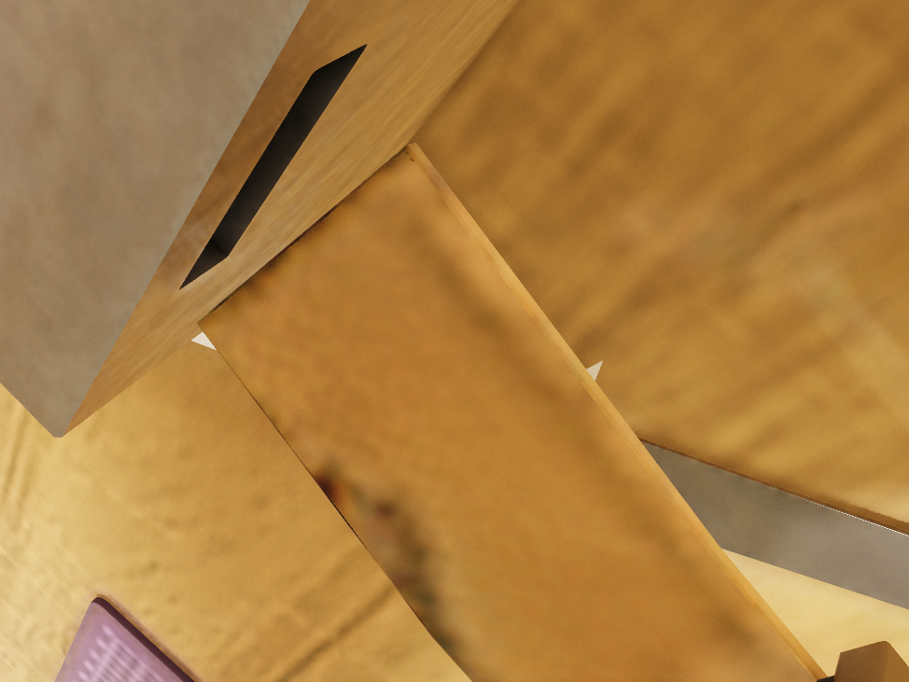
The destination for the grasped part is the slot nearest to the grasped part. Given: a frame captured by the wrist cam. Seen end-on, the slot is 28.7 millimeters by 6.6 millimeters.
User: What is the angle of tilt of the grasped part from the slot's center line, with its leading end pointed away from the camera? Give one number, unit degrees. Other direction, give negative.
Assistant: 0

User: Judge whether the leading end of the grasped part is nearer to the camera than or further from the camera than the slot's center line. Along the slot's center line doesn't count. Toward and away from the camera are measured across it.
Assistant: Further

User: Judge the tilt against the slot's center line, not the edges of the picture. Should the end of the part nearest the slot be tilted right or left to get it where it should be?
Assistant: left

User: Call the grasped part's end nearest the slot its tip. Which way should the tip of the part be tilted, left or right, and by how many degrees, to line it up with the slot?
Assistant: Left, 6 degrees

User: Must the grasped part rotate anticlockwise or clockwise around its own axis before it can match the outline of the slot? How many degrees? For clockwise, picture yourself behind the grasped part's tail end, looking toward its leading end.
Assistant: Anticlockwise, 25 deg

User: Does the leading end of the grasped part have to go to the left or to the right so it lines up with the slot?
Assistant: Right

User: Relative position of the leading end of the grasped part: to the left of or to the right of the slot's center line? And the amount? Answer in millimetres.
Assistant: Left, 0.9 mm
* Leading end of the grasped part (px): [299, 234]
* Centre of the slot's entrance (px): [263, 179]
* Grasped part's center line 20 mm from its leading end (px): [449, 422]
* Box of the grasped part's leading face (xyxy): [194, 137, 413, 323]
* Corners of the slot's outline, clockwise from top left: [313, 71], [369, 41], [227, 257], [177, 291]
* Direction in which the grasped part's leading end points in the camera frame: [-0.62, -0.78, -0.03]
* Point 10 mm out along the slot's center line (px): [351, 271]
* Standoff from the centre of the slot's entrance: 4.5 mm
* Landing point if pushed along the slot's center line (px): [262, 195]
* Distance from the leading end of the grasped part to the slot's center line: 3.9 mm
